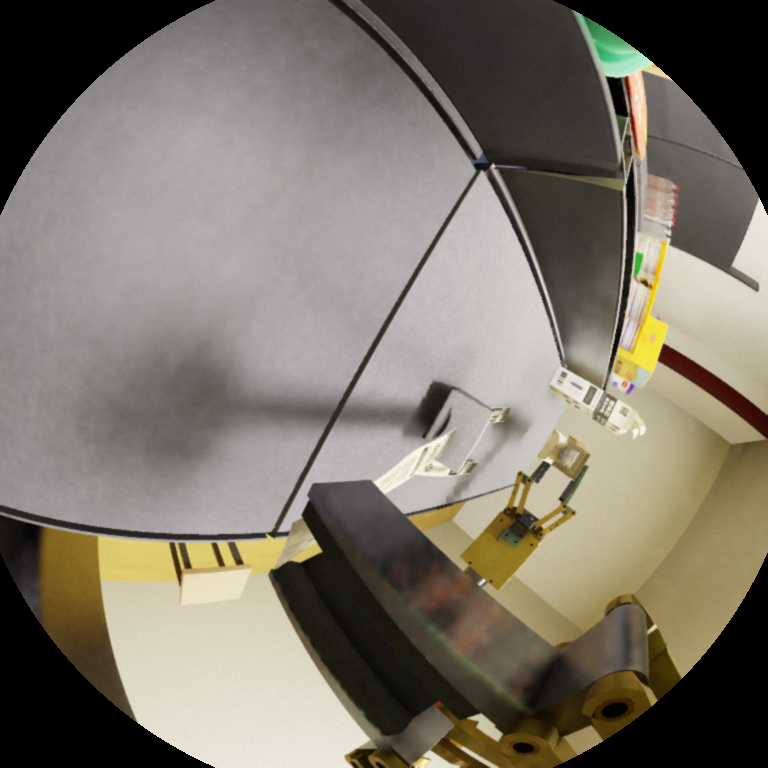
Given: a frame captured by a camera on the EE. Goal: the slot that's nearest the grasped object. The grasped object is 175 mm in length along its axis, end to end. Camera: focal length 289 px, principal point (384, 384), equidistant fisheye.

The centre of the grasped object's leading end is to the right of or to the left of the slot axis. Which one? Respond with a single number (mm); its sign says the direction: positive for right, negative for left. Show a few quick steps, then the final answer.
Leading end at (450, 441), slot at (444, 424)
Gap along the axis ≈ 7.9 mm
Pushed straight in, it lands at (451, 439)
Its miss has a component of 7.6 px right
Scale that way ≈ 1.18 px/mm
Offset = 7.6 / 1.18 = 6.4 mm
Answer: 6.4
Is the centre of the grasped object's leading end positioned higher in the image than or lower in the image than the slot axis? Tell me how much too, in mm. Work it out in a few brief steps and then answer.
Leading end at (450, 441), slot at (444, 424)
Gap along the axis ≈ 7.9 mm
Pushed straight in, it lands at (451, 439)
Its miss has a component of 15.1 px toward the bottom of the picture
Scale that way ≈ 1.19 px/mm
Offset = 15.1 / 1.19 = 12.7 mm
Answer: 12.7 mm lower
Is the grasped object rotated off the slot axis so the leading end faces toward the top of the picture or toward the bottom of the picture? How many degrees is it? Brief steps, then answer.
Leading end at (450, 441)
50 mm back along its center line: (429, 456)
If it were straight, that would be at (437, 452)
The difference has a component of 4.3 px toward the bottom of the picture
At about 1.52 px/mm, that's 4.3 / 1.52 = 2.8 mm
Its tail end leans asin(2.8 / 50) = 3° that way, so its leading end points toward the top of the picture
Answer: 3 deg up
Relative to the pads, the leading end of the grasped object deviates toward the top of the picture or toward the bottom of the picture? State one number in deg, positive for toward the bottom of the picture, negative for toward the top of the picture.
-1
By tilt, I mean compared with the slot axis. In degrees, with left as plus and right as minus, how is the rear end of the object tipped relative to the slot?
+6°
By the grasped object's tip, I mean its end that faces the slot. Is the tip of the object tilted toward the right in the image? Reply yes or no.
yes
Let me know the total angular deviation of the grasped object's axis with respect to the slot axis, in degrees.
7
